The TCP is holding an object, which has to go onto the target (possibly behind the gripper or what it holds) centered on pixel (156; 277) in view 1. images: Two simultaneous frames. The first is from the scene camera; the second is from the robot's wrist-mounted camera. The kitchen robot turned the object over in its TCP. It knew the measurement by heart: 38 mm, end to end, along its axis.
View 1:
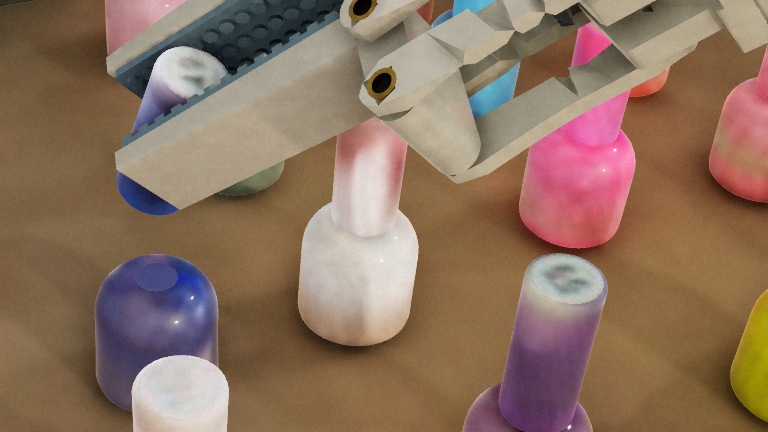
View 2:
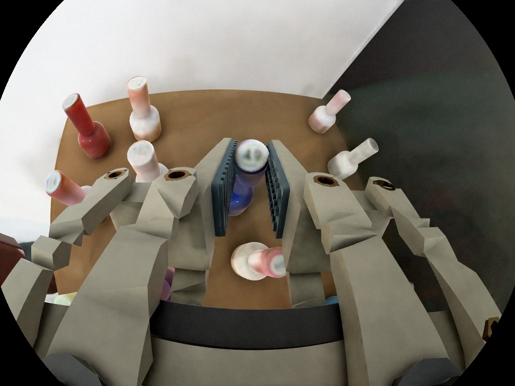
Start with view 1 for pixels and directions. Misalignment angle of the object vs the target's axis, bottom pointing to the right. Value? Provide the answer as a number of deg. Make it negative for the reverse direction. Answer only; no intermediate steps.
-14
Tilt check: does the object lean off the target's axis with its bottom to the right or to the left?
left
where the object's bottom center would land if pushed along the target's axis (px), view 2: [240, 188]
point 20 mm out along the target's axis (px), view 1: [155, 210]
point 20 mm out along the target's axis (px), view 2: [245, 178]
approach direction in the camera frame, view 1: [-0.10, 0.78, 0.62]
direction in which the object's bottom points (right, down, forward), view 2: [-0.05, 0.13, 0.99]
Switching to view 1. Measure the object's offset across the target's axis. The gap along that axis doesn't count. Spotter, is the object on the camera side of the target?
No
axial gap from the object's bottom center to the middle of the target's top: 25.2 mm
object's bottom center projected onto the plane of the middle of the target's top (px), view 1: [153, 272]
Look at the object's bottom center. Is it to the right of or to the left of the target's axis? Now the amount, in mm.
left, 0.6 mm
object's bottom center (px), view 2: [250, 174]
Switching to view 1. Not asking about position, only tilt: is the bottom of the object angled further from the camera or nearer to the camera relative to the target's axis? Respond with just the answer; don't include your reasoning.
further
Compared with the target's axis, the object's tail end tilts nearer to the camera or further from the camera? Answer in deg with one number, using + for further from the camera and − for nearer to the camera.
-14
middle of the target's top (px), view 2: [238, 188]
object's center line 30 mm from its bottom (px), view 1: [186, 99]
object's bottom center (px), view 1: [152, 187]
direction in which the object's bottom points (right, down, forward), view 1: [-0.35, 0.59, 0.72]
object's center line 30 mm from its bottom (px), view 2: [250, 160]
